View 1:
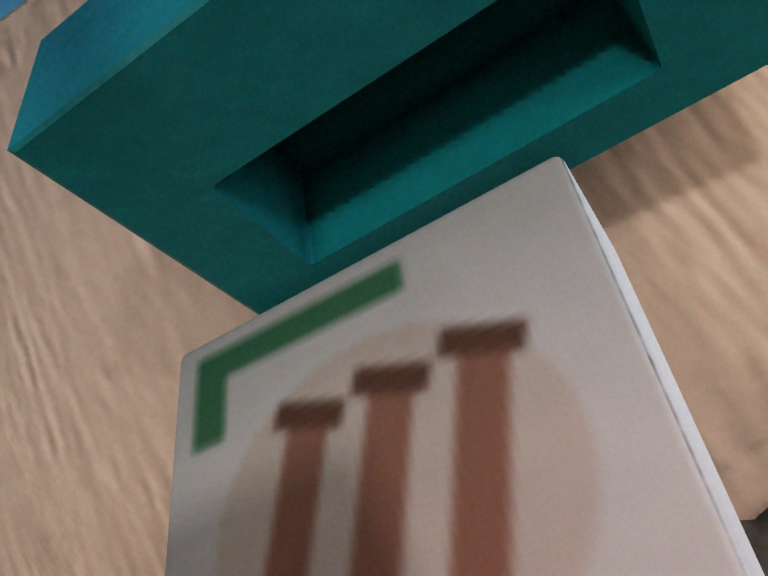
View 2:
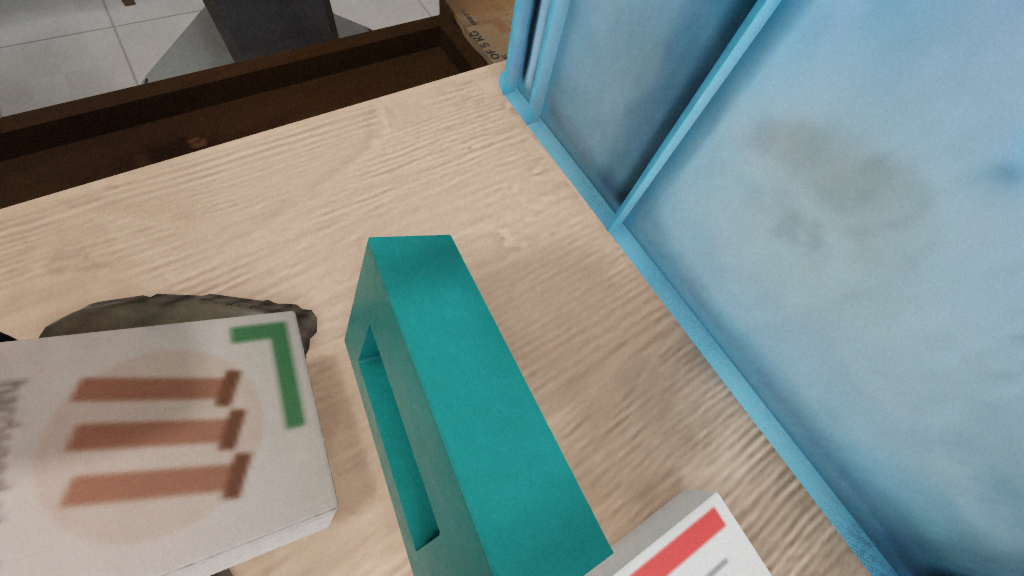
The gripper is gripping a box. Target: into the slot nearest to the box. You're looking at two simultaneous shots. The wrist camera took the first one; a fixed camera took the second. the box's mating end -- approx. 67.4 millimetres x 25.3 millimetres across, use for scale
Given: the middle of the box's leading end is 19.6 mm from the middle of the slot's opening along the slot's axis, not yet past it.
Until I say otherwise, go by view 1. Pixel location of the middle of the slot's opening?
(431, 128)

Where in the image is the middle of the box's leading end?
(391, 303)

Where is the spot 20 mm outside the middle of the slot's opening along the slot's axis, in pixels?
(458, 219)

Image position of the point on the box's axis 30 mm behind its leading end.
(423, 483)

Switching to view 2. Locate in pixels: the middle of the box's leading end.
(311, 412)

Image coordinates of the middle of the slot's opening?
(391, 431)

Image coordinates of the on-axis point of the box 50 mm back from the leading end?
(99, 466)

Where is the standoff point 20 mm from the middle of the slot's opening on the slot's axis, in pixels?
(325, 453)

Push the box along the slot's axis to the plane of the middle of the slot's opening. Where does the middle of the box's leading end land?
(371, 396)

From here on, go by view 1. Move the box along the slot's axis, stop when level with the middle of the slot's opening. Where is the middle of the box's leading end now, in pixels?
(374, 216)

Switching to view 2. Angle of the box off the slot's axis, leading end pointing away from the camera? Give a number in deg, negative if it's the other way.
0

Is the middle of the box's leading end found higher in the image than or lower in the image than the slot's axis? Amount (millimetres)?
higher, 13.1 mm

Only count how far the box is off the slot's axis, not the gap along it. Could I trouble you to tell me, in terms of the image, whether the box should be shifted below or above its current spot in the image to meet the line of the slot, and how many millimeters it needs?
Below, 13.1 mm

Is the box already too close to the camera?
No

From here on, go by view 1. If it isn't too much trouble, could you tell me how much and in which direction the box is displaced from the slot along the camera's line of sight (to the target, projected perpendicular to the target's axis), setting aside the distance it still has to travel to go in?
16.0 mm away from the camera

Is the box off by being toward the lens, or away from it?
Away from the lens, 16.0 mm.

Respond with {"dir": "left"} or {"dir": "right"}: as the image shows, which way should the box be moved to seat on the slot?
{"dir": "right"}

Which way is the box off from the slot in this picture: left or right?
left
